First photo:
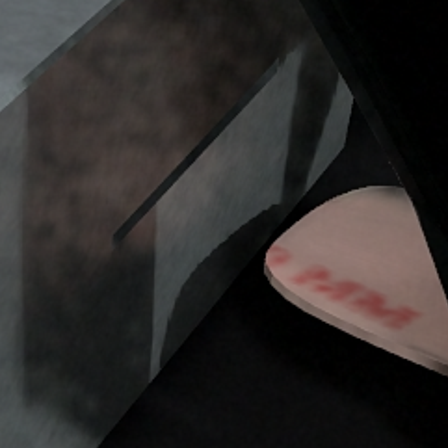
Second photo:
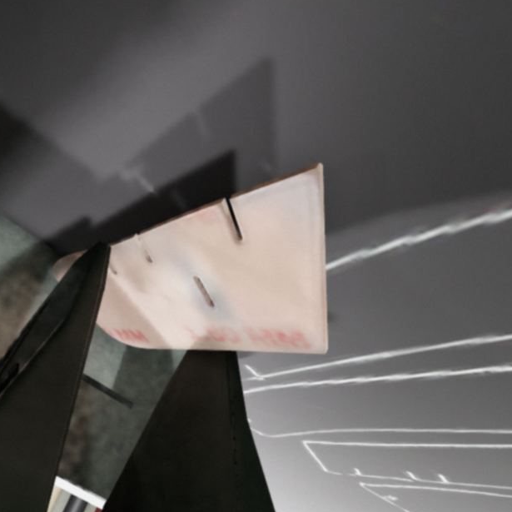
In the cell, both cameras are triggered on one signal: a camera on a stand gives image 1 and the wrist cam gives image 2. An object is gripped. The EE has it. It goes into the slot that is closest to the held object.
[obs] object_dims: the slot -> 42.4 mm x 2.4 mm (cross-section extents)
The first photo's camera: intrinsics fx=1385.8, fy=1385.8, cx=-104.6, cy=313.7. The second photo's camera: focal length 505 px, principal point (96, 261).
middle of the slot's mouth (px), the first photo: (200, 148)
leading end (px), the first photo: (298, 224)
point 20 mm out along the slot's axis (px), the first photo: (355, 203)
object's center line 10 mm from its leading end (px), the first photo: (368, 249)
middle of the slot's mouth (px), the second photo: (85, 378)
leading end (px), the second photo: (85, 309)
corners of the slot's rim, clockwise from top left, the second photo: (36, 345), (133, 403), (131, 409), (33, 351)
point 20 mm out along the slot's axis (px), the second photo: (111, 374)
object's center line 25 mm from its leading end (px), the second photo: (119, 300)
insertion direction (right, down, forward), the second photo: [-0.44, 0.25, 0.86]
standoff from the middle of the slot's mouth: 8.9 mm
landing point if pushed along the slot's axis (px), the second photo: (74, 313)
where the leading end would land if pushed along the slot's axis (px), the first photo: (238, 201)
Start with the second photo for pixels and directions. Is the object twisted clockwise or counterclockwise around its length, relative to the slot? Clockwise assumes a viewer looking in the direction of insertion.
clockwise
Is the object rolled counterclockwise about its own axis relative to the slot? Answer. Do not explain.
no
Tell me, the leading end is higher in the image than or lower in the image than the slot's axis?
higher
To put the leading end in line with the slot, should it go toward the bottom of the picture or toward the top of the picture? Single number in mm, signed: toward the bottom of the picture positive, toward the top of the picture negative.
23.0
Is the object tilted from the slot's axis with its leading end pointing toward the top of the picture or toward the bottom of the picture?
up
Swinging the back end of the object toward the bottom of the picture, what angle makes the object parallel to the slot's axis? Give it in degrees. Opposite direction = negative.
-4
